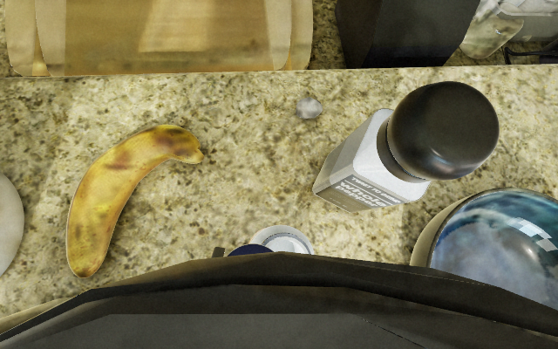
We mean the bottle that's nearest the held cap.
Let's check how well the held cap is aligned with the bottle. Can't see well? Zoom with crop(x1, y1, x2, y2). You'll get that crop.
crop(160, 139, 370, 349)
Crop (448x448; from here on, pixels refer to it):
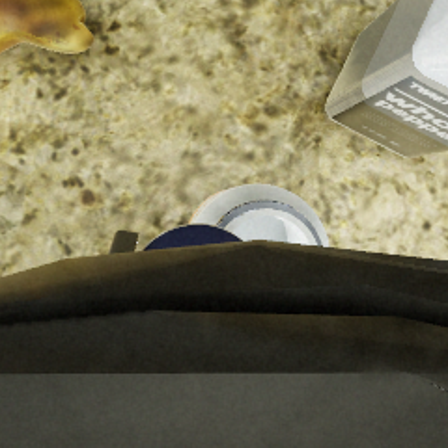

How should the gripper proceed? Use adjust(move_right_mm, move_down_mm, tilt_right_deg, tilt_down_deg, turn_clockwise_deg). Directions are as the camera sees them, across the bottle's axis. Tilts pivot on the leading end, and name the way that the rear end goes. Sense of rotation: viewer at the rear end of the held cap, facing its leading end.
adjust(22.0, -6.3, -2, -2, 0)

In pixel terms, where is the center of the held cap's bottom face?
(195, 295)

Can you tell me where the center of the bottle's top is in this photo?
(267, 264)

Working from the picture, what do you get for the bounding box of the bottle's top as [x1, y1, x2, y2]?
[213, 209, 320, 321]

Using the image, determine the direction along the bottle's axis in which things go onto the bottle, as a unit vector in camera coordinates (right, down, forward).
[-0.11, 0.20, 0.97]

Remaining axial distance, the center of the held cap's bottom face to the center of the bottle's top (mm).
Unclear from nearly end-on: probably 10 to 30 mm. A side view would settle it.

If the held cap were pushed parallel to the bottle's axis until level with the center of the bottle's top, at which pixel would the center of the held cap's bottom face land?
(194, 287)

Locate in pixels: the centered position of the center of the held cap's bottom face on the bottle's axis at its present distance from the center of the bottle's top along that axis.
(275, 270)
